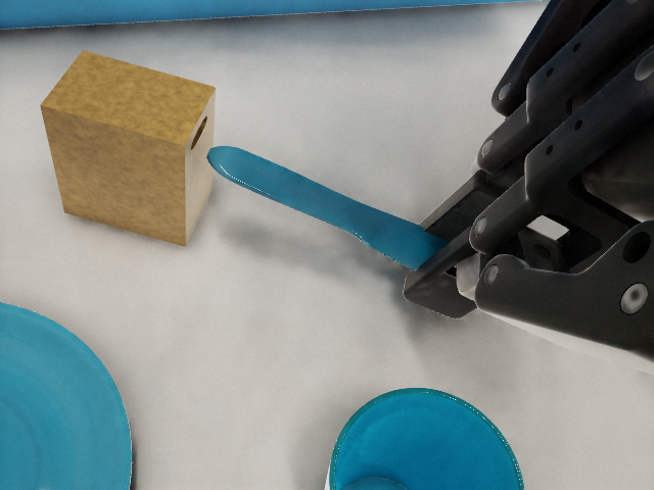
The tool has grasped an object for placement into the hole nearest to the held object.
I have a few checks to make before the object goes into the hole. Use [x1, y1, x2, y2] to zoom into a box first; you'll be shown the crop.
[150, 70, 360, 280]
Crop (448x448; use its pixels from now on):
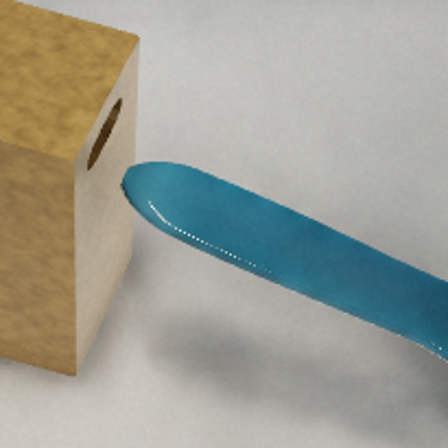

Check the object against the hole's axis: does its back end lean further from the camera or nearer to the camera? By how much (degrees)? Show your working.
If it were straight, the object would be seen about 78° from end-on
It's seen about 86° from end-on
Its back end leans 86 - 78 = 8° further from the camera, so its leading end points nearer to the camera
So: further, 8 deg

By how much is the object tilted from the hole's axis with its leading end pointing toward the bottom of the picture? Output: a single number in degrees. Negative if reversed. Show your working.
Leading end at (124, 176)
30 mm back along its center line: (324, 262)
If it were straight, that would be at (334, 234)
The difference has a component of 30.1 px toward the bottom of the picture
At about 7.21 px/mm, that's 30.1 / 7.21 = 4.2 mm
Its back end leans asin(4.2 / 30) = 8° that way, so its leading end points toward the top of the picture
So: -8
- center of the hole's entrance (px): (104, 133)
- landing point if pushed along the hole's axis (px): (99, 169)
